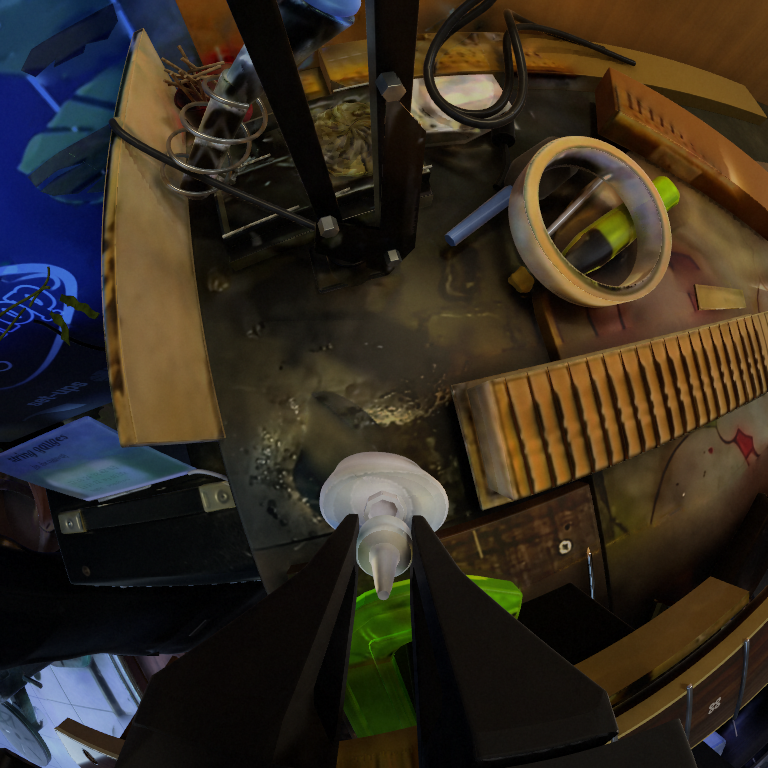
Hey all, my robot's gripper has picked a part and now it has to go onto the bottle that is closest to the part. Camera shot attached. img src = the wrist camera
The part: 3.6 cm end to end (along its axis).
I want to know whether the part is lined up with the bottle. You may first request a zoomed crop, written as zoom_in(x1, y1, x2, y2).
zoom_in(280, 450, 460, 630)
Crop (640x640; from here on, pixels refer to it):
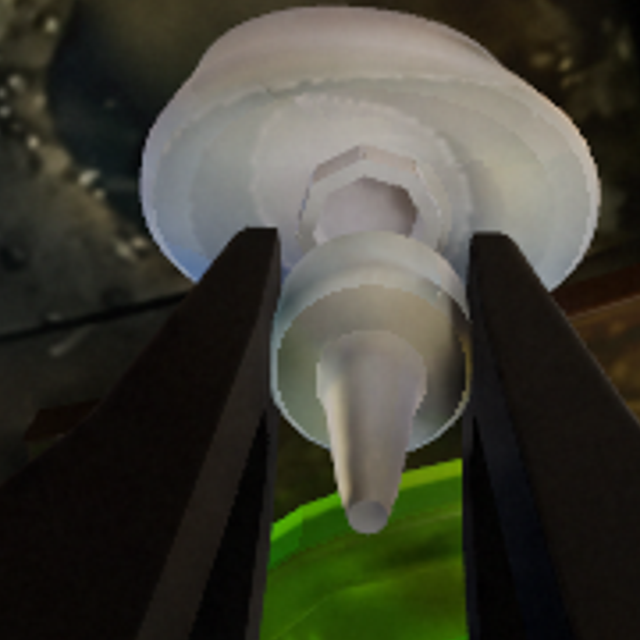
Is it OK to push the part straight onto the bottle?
No. Swing the part's back end 2 degrees right and 3 degrees up in the image, pivoting on its leading end. Move the part 7.6 mm up in the image. Then slide it straight on.
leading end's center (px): (372, 322)
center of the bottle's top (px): (369, 230)
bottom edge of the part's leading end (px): (372, 410)
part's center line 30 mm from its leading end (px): (368, 478)
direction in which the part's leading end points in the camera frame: [0.01, 0.06, 1.00]
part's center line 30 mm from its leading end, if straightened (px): (385, 457)
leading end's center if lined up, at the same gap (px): (370, 236)
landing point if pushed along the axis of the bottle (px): (371, 315)
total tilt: 4 degrees
